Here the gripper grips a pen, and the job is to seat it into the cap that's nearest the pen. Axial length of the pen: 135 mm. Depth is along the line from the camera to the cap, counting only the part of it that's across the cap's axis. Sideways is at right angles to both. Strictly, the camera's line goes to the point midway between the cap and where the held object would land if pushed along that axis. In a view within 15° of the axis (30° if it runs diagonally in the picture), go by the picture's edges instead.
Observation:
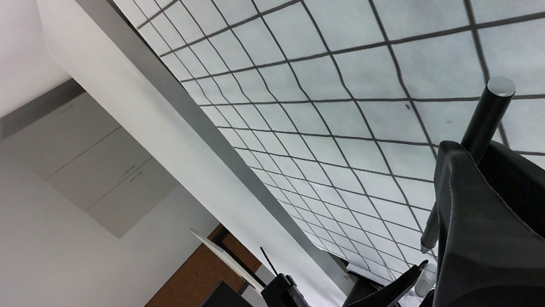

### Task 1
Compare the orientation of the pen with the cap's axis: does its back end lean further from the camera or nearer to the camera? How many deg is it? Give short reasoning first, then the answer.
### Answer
If it were straight, the pen would be seen about 22° from end-on
It's seen about 22° from end-on
Its back end leans 22 - 22 = 0°
So: 0 degrees
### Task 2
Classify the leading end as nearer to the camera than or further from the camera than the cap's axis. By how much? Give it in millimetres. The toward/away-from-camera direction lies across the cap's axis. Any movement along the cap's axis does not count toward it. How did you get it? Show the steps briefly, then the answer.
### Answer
Leading end at [423, 251], cap at [431, 271]
Gap along the axis ≈ 6.8 mm
Pushed straight in, it lands at [421, 254]
Its miss has a component of 8.5 px further from the camera
Scale that way ≈ 1.6 px/mm
Offset = 8.5 / 1.6 = 5.3 mm
So: further, 5.3 mm
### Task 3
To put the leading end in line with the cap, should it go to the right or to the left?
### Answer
right
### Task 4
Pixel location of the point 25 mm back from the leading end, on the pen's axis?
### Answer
[431, 234]
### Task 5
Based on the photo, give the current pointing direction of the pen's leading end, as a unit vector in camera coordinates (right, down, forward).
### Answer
[0.04, 0.68, 0.73]
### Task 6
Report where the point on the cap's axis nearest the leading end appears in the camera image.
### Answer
[434, 268]
